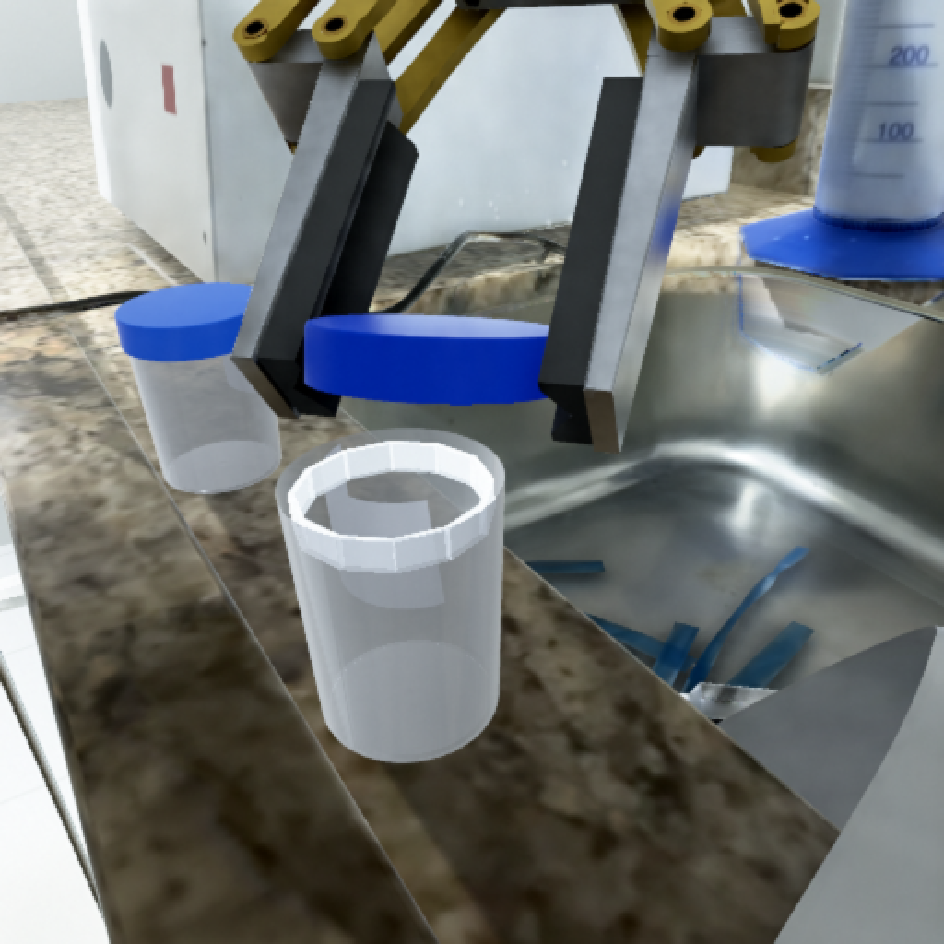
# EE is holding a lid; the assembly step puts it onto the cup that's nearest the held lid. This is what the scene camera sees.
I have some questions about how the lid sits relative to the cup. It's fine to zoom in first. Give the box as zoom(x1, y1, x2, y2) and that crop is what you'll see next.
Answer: zoom(180, 130, 740, 690)
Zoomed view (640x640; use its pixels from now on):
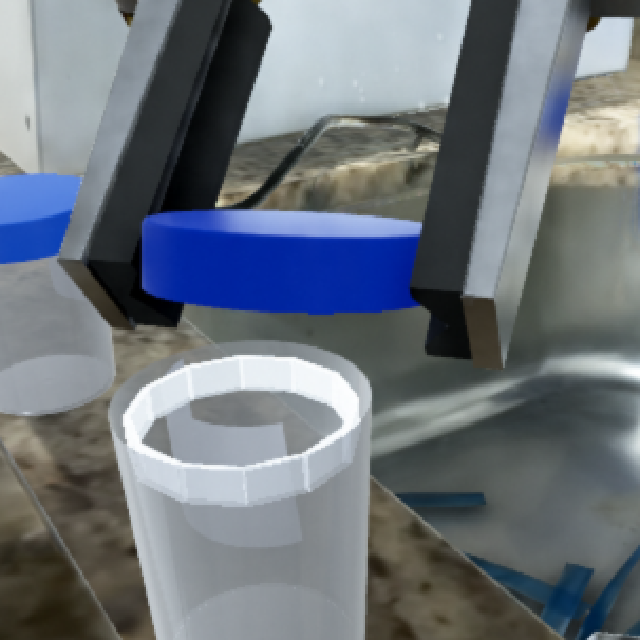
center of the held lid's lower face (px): (290, 288)
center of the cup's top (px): (241, 406)
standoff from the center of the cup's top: 22.0 mm
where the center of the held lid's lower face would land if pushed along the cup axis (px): (298, 410)
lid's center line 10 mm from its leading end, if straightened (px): (286, 226)
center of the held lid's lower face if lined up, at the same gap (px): (230, 285)
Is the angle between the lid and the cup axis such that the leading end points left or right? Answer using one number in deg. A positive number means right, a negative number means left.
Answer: -6
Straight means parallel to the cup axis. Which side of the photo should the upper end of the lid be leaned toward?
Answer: The left.
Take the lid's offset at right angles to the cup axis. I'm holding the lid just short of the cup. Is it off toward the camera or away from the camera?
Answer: It's off toward the camera.
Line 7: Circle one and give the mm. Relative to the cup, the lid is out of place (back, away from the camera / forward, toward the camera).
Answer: Forward, toward the camera, 2.9 mm
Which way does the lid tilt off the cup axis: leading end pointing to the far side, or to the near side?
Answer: near side
